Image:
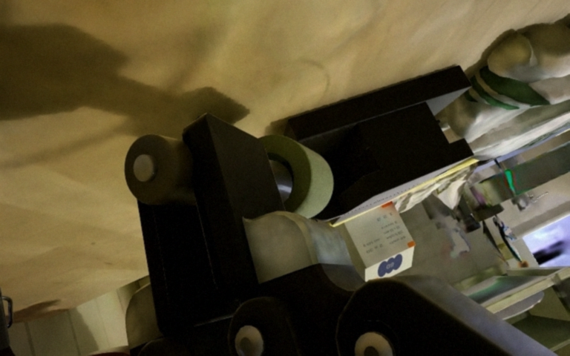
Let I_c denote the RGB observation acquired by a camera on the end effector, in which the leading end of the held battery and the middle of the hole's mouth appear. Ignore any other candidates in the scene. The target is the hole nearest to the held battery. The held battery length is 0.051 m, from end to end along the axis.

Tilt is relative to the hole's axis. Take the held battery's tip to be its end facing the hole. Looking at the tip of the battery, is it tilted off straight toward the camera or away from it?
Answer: Toward

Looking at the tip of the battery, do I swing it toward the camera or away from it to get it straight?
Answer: Away

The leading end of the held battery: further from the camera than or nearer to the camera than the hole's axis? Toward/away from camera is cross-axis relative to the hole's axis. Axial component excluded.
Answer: Nearer

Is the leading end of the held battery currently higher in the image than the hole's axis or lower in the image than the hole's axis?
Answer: Lower

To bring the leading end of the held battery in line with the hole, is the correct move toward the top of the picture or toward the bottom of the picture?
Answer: Up

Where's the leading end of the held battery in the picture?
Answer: (273, 183)

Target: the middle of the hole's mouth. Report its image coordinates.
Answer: (270, 177)

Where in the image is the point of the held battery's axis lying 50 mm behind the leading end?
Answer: (152, 173)

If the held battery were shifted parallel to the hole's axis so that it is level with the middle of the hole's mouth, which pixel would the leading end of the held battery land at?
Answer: (278, 184)

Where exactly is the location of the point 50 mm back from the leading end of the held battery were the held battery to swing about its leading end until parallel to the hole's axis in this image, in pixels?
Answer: (169, 161)
